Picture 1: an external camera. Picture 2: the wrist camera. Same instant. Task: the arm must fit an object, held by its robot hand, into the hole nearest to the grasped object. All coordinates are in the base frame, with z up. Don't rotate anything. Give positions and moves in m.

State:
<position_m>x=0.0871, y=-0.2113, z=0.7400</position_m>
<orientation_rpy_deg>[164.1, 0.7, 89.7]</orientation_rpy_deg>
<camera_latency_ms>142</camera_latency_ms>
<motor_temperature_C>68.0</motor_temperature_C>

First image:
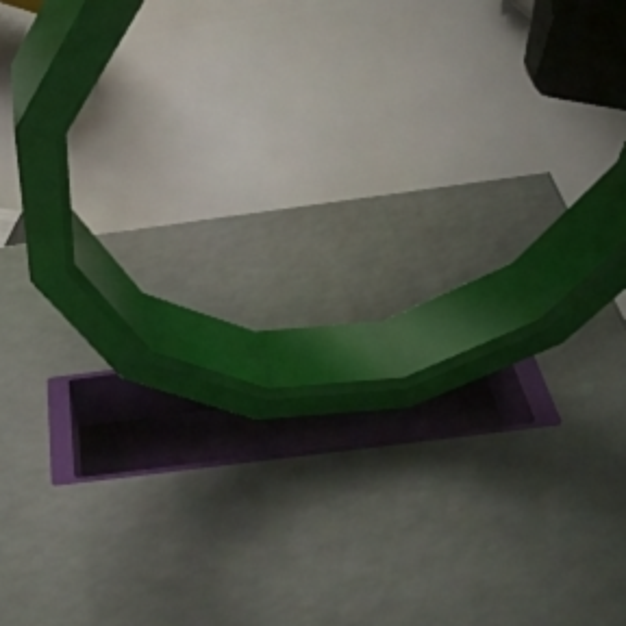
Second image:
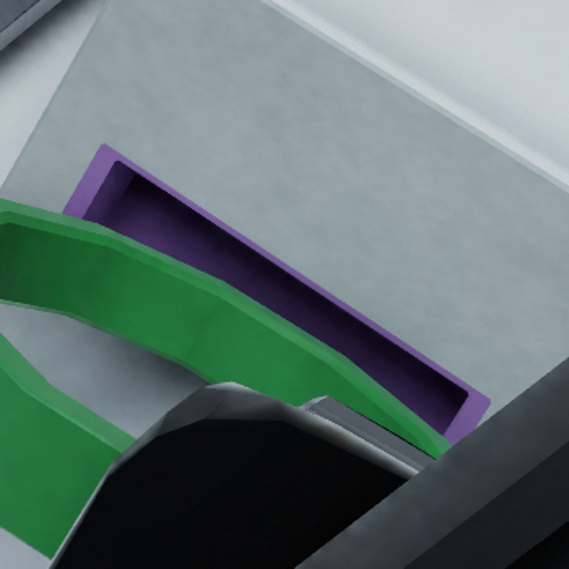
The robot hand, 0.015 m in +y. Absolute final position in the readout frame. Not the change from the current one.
x=0.0871, y=-0.1963, z=0.7400
